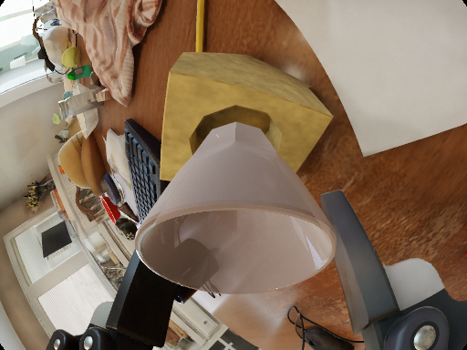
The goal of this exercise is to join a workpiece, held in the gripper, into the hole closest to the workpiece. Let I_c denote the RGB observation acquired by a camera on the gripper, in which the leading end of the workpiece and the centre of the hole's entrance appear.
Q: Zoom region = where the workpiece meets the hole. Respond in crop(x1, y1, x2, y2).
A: crop(100, 90, 360, 350)
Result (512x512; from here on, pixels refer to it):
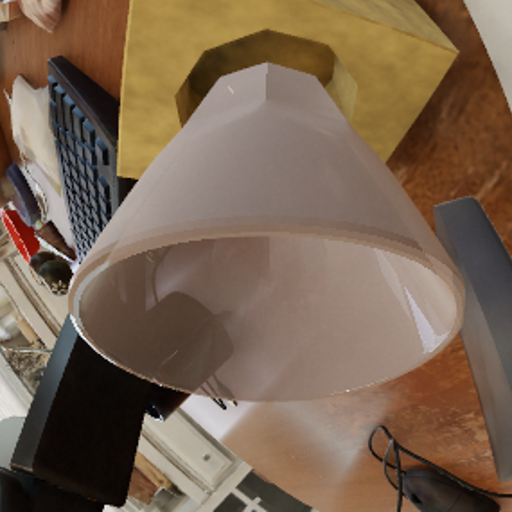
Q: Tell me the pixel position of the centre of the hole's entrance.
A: (267, 112)
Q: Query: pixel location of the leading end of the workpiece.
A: (268, 126)
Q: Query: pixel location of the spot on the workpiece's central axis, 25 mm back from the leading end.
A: (268, 198)
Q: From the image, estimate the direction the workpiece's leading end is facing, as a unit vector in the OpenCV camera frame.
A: [0.01, -0.65, 0.76]
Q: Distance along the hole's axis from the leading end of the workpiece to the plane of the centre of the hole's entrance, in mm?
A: 5.6 mm
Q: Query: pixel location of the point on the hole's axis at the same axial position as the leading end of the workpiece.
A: (269, 127)
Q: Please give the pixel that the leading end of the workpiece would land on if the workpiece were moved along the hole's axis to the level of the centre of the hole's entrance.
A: (266, 112)
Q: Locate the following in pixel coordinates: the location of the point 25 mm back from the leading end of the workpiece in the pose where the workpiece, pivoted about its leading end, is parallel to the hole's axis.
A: (278, 208)
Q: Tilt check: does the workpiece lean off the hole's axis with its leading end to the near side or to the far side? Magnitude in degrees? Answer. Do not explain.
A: 7° to the far side
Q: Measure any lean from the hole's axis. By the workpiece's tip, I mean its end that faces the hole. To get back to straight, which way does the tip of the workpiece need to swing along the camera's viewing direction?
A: Toward the camera
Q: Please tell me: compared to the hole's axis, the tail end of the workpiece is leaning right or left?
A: Left
